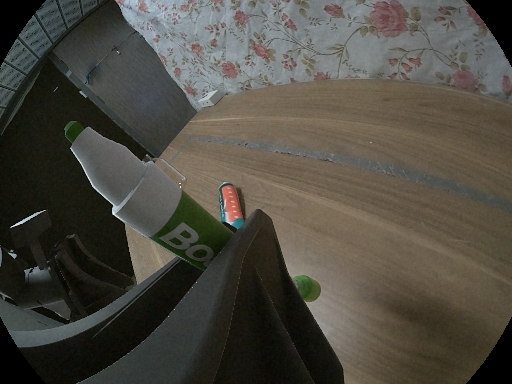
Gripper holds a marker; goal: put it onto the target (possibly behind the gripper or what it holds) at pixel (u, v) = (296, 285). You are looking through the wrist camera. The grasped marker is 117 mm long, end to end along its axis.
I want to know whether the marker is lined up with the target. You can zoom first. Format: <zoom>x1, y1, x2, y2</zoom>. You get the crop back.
<zoom>240, 250, 340, 350</zoom>
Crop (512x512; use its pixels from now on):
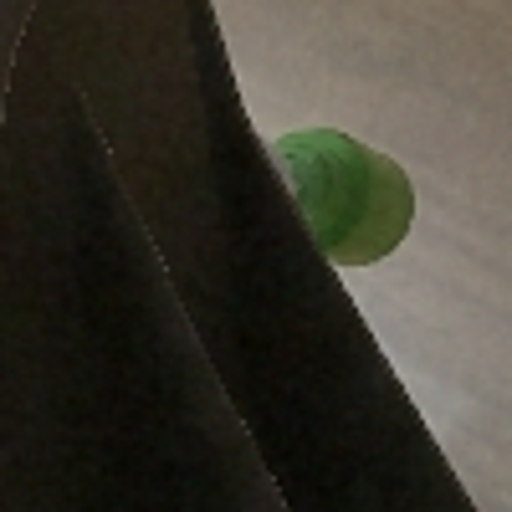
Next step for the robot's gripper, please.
Tilt the marker's rear end 5.1° down in the image and 2.3° towards the camera, pivoting on its leading end. Shift the marker 4.7 mm up in the image and 1.8 mm towards the camera. Then push it straight on.
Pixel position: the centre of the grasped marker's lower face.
(223, 203)
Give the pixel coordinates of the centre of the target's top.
(288, 183)
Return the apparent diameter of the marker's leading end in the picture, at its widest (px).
154 px
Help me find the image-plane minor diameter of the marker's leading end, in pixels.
134 px
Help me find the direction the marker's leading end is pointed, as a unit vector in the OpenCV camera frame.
[0.52, 0.61, 0.60]
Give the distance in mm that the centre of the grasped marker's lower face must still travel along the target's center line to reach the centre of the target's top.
10.9 mm
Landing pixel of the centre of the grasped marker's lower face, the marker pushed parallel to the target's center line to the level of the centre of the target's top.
(261, 214)
